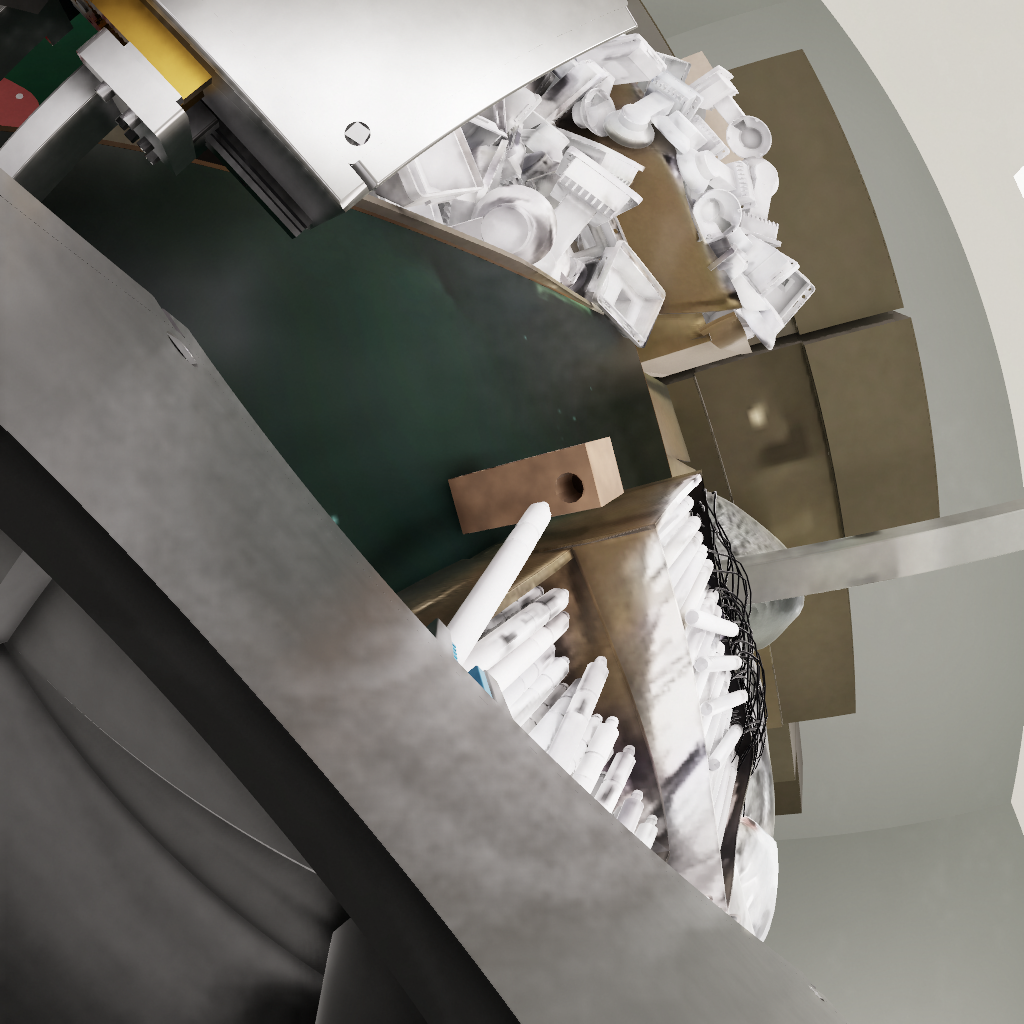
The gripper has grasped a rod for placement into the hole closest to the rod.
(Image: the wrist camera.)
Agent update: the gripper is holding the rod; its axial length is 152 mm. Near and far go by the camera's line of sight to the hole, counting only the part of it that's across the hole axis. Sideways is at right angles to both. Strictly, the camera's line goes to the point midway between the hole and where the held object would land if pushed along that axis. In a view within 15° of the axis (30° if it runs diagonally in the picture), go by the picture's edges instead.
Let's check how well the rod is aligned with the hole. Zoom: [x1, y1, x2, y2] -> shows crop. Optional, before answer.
[460, 420, 610, 570]
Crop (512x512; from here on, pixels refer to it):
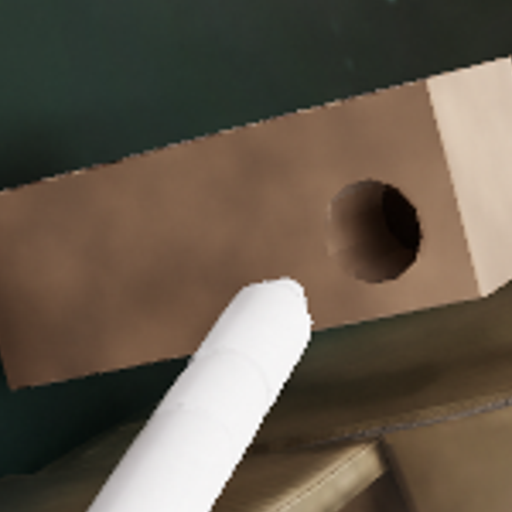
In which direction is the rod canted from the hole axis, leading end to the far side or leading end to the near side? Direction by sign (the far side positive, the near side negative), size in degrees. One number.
1
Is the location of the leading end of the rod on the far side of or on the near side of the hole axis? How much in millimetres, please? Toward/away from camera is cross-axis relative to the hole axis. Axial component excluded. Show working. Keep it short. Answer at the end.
Leading end at (286, 295), hole at (371, 231)
Gap along the axis ≈ 24.4 mm
Pushed straight in, it lands at (353, 263)
Its miss has a component of 30.2 px to the far side
Scale that way ≈ 6.08 px/mm
Offset = 30.2 / 6.08 = 5.0 mm
Answer: 5.0 mm to the far side
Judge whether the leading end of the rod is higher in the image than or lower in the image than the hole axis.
lower
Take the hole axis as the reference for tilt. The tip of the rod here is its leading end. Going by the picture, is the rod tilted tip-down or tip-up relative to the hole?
tip-up
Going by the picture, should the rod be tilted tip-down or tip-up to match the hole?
tip-down
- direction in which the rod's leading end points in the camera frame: [0.32, -0.43, 0.85]
